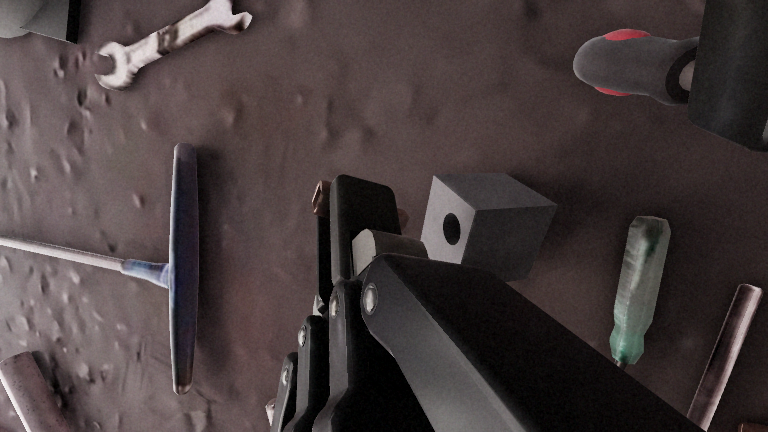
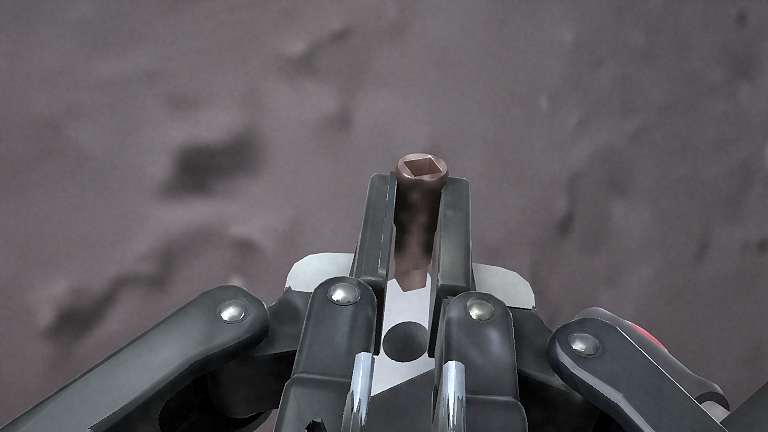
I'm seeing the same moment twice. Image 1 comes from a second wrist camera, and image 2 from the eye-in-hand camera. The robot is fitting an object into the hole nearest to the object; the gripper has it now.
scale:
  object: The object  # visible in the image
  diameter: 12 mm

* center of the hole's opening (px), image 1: (451, 229)
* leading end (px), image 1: (404, 220)
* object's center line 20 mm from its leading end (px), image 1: (355, 207)
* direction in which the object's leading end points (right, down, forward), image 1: [0.88, 0.24, 0.41]
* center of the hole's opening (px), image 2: (406, 341)
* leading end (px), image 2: (409, 282)
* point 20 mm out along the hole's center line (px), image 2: (391, 295)
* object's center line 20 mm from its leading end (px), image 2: (416, 217)
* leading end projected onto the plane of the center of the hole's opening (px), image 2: (423, 332)
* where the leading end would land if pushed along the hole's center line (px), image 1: (453, 217)

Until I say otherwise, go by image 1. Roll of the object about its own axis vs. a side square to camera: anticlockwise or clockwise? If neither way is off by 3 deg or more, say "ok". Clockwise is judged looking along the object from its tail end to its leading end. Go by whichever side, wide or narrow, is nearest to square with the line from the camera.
clockwise

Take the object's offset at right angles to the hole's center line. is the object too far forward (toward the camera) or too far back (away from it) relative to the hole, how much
too far forward, 3 mm

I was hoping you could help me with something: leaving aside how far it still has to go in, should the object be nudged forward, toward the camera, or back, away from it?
back

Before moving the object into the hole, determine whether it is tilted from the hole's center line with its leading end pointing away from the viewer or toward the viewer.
away

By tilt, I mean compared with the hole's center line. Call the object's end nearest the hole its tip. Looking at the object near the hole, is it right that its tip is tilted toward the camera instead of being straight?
No

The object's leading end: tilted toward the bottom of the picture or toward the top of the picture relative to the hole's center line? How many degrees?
16.9 deg down

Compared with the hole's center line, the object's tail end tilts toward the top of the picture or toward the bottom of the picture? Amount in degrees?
16.9 deg up
